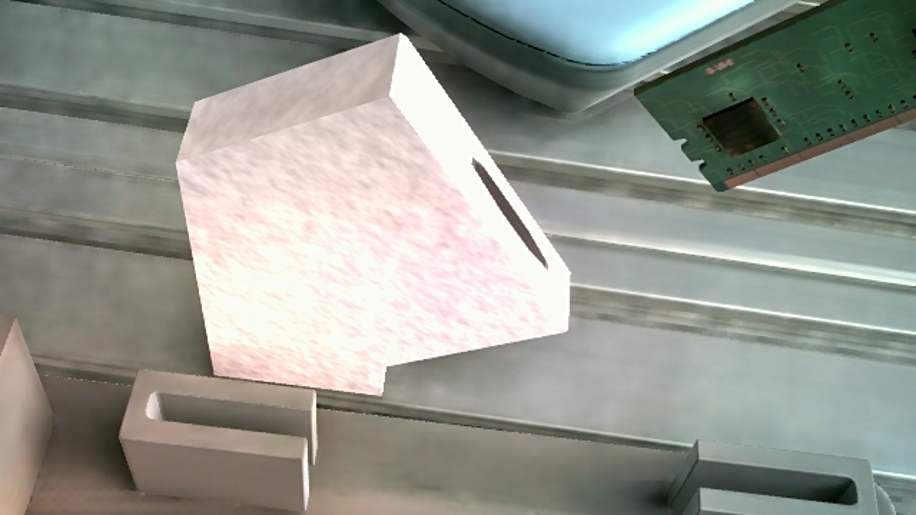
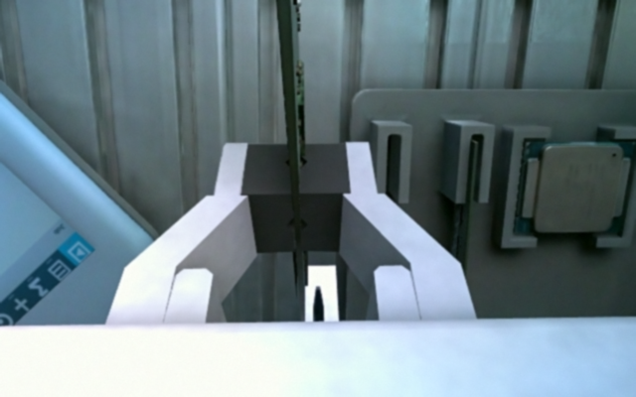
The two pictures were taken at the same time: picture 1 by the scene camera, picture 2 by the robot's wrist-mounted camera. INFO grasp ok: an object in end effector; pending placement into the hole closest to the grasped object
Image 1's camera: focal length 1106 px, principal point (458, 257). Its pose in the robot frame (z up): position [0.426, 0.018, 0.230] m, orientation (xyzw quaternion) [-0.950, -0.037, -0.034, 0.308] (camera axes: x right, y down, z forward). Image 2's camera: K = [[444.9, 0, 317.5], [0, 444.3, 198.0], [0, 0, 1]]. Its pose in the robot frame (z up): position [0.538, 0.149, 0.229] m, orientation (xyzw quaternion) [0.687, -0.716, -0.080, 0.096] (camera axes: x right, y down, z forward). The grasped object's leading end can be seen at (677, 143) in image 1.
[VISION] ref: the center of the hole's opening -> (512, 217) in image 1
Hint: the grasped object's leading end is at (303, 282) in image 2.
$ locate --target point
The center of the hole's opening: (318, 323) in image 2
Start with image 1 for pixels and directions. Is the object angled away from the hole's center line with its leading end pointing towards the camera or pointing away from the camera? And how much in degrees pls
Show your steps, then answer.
If it were straight, the object would be seen about 78° from end-on
It's seen about 71° from end-on
Its back end leans 78 - 71 = 7° towards the camera, so its leading end points away from the camera
Answer: 7° away
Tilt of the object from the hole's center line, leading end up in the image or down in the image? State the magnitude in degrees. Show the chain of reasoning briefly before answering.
Leading end at (677, 143)
30 mm back along its center line: (840, 76)
If it were straight, that would be at (851, 98)
The difference has a component of 24.0 px up in the image
At about 6.04 px/mm, that's 24.0 / 6.04 = 4.0 mm
Its back end leans asin(4.0 / 30) = 8° that way, so its leading end points down in the image
Answer: 8° down
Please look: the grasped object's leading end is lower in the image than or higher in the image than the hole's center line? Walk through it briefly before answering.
Leading end at (677, 143), hole at (512, 217)
Gap along the axis ≈ 33.1 mm
Pushed straight in, it lands at (509, 186)
Its miss has a component of 30.0 px up in the image
Scale that way ≈ 5.27 px/mm
Offset = 30.0 / 5.27 = 5.7 mm
Answer: higher
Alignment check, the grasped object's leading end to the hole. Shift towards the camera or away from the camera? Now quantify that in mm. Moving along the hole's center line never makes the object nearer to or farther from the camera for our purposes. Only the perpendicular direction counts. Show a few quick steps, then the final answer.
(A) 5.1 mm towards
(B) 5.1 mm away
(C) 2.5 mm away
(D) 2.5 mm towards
Image 1: leading end at (677, 143), hole at (512, 217)
Image 2: leading end at (303, 282), hole at (318, 323)
Let g be the gap along the axis, d the offset away from image 1's camera, and s the offset downward in image 1
s ≈ -5.7 mm
In image 1 it looks 31.7 mm out along the axis: 0.93 g + 0.36 d + 0.01 s = 31.7
In image 2 it looks -5.8 mm across the axis (right is positive): -0.71 d + 0.7 s = -5.8
Solving: g = 33.2 mm, d = 2.5 mm
Answer: D
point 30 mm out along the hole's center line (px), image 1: (665, 179)
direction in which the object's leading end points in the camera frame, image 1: [-0.79, 0.31, 0.53]
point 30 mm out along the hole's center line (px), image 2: (319, 282)
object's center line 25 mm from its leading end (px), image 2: (301, 250)
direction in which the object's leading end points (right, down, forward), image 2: [-0.01, 0.54, 0.84]
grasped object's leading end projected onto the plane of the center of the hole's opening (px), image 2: (304, 327)
